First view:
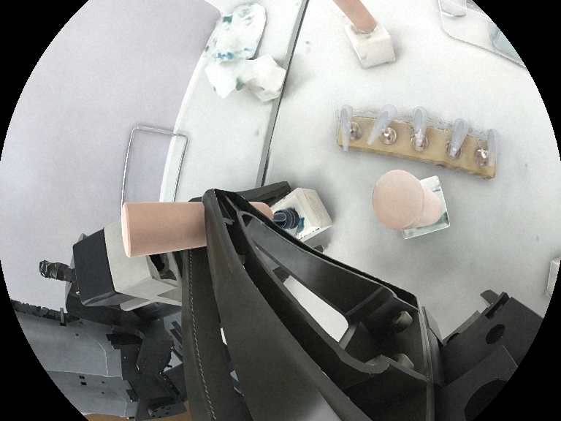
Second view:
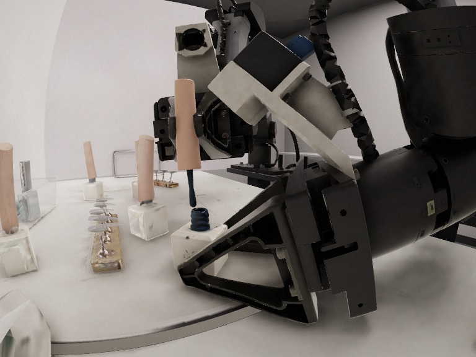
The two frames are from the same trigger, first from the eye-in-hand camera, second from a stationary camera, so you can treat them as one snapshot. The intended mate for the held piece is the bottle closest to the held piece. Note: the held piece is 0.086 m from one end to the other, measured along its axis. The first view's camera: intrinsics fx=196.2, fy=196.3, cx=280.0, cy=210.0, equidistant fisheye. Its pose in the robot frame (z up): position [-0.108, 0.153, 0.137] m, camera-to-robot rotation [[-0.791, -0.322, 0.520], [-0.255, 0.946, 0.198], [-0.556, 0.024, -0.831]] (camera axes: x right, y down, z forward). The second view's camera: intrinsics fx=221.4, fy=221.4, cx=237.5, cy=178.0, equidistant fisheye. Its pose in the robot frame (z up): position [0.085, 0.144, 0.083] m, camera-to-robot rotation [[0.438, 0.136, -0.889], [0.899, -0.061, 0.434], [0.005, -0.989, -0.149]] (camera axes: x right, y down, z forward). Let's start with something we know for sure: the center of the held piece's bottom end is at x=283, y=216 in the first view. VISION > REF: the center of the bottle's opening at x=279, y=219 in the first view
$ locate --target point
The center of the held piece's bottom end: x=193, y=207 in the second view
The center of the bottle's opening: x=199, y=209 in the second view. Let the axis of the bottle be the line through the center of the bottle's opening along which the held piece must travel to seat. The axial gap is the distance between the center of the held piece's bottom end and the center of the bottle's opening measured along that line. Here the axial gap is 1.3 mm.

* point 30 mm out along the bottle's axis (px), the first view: x=243, y=223
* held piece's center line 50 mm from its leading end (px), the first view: x=220, y=222
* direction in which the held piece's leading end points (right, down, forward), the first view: [0.46, -0.01, 0.89]
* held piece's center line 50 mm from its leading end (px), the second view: x=186, y=131
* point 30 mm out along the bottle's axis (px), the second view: x=198, y=163
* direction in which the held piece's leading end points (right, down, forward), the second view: [0.08, 0.99, 0.08]
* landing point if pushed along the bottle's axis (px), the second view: x=193, y=209
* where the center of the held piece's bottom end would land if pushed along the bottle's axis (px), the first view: x=284, y=216

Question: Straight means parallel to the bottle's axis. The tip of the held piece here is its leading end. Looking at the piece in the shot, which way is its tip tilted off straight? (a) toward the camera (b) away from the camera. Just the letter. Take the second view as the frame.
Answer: a

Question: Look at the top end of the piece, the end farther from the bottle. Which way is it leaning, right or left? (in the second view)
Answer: Left

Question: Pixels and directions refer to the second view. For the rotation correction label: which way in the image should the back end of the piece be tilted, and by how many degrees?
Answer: Right, 4°

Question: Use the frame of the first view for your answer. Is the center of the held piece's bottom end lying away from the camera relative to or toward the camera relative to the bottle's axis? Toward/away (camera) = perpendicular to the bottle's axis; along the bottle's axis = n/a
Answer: toward

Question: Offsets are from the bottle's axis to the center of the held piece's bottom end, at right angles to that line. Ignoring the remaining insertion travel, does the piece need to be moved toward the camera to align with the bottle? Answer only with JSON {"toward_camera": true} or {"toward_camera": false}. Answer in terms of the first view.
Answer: {"toward_camera": false}
